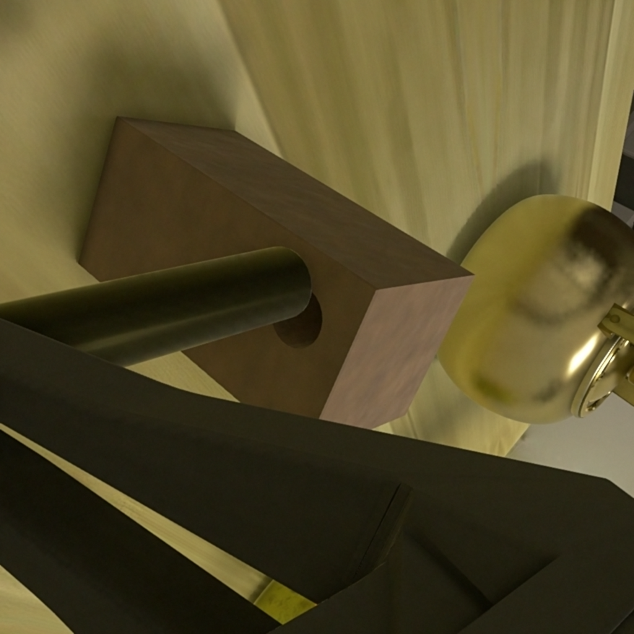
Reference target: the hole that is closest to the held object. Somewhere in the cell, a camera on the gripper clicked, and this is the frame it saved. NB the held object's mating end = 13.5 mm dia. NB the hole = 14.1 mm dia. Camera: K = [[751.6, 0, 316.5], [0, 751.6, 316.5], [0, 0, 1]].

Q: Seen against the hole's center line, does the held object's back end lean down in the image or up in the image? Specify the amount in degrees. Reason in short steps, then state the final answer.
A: Leading end at (284, 281)
30 mm back along its center line: (166, 314)
If it were straight, that would be at (161, 296)
The difference has a component of 19.3 px down in the image
At about 6.43 px/mm, that's 19.3 / 6.43 = 3.0 mm
Its back end leans asin(3.0 / 30) = 6° that way, so its leading end points up in the image
=> down, 6°
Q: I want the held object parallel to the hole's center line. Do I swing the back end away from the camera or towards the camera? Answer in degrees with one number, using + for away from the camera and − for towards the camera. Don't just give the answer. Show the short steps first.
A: If it were straight, the held object would be seen about 40° from end-on
It's seen about 39° from end-on
Its back end leans 40 - 39 = 1° towards the camera, so its leading end points away from the camera
=> 1
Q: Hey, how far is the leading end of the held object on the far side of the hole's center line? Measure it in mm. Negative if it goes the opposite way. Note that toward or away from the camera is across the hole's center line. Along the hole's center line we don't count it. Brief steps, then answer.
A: Leading end at (284, 281), hole at (296, 315)
Gap along the axis ≈ 17.3 mm
Pushed straight in, it lands at (338, 275)
Its miss has a component of 47.5 px towards the camera
Scale that way ≈ 3.76 px/mm
Offset = 47.5 / 3.76 = 12.6 mm
=> -12.6
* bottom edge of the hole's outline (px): (301, 348)
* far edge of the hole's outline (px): (271, 319)
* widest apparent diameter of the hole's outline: 66 px
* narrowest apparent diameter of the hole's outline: 51 px
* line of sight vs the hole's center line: 39°
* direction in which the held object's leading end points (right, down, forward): [0.58, -0.21, 0.79]
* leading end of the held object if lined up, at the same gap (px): (241, 325)
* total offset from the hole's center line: 14.5 mm
